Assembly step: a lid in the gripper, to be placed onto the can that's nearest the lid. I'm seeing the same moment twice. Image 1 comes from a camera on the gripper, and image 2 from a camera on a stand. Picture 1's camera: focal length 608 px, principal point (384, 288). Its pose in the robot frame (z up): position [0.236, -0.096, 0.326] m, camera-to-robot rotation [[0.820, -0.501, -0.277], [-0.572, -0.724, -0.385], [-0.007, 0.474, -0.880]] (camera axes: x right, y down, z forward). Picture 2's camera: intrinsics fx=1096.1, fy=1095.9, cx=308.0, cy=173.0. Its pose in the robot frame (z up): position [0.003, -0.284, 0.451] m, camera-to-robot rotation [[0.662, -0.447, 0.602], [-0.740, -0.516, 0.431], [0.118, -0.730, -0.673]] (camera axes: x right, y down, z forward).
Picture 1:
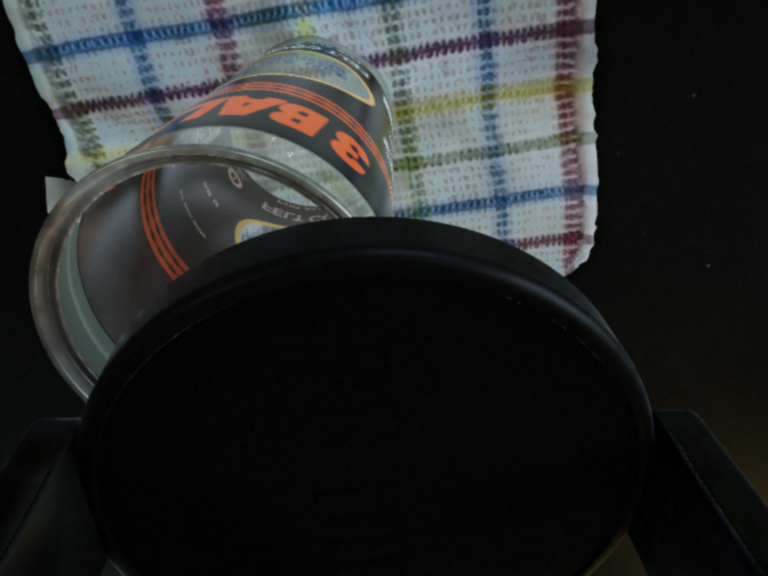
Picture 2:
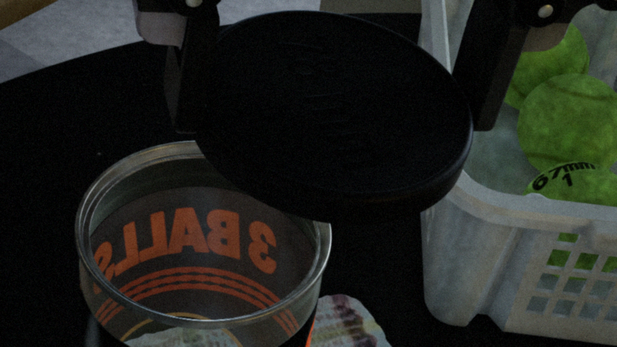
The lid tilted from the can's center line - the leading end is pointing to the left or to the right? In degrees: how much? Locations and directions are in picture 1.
Left, 4.3°
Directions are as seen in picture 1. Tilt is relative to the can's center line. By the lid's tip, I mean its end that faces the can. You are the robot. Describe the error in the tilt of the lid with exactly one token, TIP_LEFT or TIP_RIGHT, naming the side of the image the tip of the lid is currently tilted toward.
TIP_LEFT
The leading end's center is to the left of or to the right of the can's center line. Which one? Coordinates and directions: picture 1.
Right
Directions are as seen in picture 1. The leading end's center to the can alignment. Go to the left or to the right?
Left
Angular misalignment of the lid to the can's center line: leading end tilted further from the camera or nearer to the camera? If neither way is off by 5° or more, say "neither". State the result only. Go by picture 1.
neither
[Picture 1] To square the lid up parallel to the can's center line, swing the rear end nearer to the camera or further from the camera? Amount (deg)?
Nearer, 1.3°
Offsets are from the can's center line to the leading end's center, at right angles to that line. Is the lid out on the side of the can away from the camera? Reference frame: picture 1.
No
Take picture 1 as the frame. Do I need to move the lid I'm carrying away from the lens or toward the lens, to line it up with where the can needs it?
I need to move it away from the lens.
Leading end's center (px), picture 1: (369, 455)
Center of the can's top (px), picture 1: (215, 327)
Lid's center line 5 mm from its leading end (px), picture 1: (371, 481)
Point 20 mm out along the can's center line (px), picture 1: (187, 388)
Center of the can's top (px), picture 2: (205, 224)
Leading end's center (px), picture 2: (328, 120)
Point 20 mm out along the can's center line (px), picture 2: (209, 174)
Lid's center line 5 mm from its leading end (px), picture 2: (331, 107)
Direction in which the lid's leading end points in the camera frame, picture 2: [-0.19, 0.70, 0.68]
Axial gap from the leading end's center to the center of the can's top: 36.7 mm
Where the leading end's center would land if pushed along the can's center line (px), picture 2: (312, 213)
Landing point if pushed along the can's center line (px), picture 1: (374, 326)
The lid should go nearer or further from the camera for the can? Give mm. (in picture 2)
Nearer, 9.7 mm.
